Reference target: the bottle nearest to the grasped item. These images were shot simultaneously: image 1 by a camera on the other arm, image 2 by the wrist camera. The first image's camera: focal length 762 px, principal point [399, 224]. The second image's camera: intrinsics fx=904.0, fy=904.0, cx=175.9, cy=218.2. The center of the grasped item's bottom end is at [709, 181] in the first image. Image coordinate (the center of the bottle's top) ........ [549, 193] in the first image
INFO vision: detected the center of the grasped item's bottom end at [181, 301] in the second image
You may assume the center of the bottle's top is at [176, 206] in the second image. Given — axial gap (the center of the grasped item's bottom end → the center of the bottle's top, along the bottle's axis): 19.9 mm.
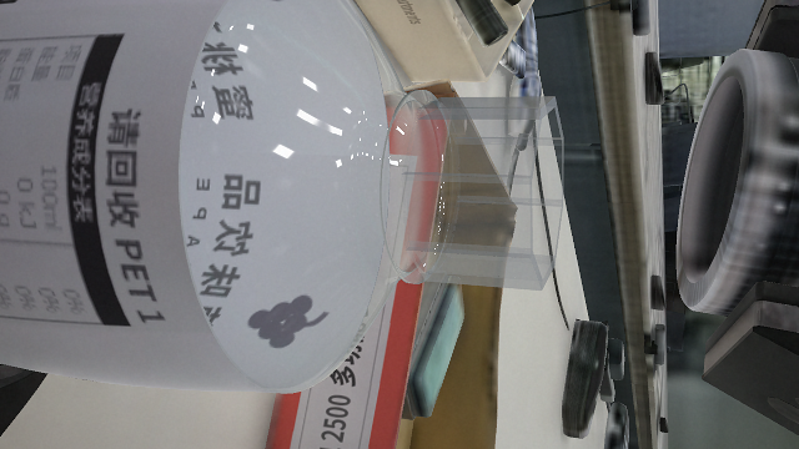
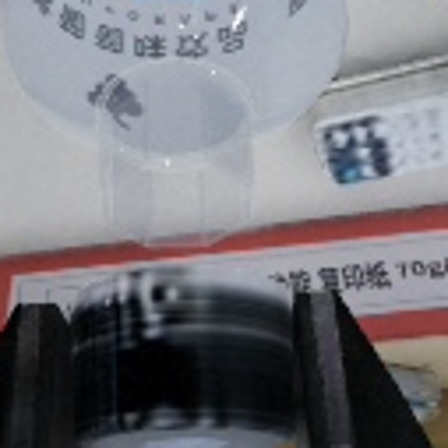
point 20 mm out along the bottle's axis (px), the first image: [708, 198]
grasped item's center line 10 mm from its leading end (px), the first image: [796, 193]
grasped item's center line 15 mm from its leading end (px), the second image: [183, 405]
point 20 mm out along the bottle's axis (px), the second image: [180, 315]
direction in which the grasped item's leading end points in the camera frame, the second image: [-0.02, -0.93, 0.38]
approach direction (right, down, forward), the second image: [-0.02, -0.81, 0.59]
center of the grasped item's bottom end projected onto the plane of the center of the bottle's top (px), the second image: [177, 191]
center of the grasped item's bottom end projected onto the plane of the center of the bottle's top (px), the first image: [545, 177]

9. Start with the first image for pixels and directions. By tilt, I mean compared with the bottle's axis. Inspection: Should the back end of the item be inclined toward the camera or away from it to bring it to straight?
The back end should be inclined 12° toward the camera.

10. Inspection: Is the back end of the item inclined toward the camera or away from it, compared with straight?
The back end is inclined 12° away from the camera.

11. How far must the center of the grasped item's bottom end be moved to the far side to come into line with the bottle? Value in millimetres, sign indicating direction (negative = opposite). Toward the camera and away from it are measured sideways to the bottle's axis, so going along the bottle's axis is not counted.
3.3

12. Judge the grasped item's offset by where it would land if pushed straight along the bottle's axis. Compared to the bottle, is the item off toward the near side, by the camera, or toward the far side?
Toward the near side, 3.3 mm.

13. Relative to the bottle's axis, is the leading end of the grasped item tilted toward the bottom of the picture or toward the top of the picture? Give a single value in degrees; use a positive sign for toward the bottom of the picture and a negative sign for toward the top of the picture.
-7

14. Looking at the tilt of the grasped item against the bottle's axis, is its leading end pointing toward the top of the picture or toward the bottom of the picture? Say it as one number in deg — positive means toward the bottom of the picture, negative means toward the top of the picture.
-7

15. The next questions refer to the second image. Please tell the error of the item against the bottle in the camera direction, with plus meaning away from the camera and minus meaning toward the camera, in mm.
-3.9 mm

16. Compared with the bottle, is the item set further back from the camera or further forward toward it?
Further forward
